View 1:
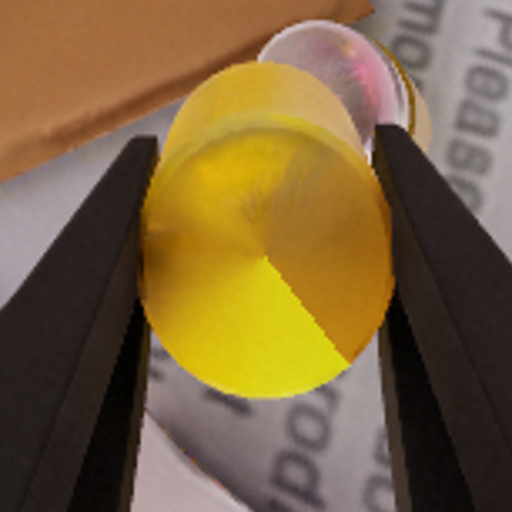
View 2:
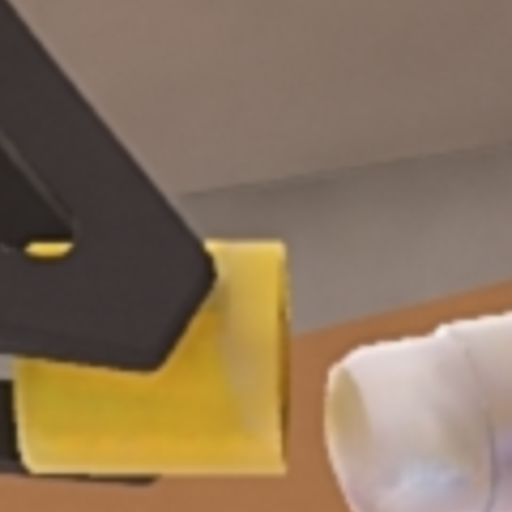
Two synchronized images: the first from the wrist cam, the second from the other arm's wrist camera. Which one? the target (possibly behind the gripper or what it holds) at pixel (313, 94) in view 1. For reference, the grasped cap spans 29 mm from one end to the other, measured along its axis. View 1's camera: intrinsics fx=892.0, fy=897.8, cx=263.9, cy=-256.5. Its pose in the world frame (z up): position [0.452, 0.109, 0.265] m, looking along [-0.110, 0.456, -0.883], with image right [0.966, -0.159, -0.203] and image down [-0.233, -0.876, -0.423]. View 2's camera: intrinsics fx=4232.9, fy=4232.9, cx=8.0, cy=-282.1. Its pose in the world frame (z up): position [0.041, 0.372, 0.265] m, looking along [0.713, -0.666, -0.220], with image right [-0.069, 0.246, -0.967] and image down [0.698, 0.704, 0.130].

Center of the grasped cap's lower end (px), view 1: (262, 166)
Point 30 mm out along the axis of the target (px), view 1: (270, 72)
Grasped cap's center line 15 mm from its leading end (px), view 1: (264, 206)
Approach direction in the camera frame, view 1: [0.20, 0.42, 0.88]
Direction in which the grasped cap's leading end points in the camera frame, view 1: [-0.01, 0.16, 0.99]
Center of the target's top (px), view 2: (339, 445)
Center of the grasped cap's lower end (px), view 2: (283, 358)
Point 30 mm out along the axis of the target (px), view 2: (82, 491)
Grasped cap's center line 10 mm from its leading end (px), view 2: (194, 358)
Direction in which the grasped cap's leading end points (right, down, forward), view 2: [0.99, -0.02, -0.11]
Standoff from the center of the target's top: 5.1 mm
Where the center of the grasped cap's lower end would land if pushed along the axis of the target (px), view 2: (326, 350)
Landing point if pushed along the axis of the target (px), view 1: (270, 166)

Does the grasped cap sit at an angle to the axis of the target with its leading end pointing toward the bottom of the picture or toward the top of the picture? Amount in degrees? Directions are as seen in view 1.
16° up

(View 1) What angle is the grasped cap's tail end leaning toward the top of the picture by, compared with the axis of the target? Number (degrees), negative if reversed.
-16

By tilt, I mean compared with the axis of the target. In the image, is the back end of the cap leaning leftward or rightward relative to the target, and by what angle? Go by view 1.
Rightward, 12°

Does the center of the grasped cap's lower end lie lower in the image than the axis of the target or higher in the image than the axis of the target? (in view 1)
Lower

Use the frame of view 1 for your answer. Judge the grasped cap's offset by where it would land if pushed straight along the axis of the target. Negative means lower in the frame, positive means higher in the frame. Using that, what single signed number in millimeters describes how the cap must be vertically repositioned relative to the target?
+8.9 mm
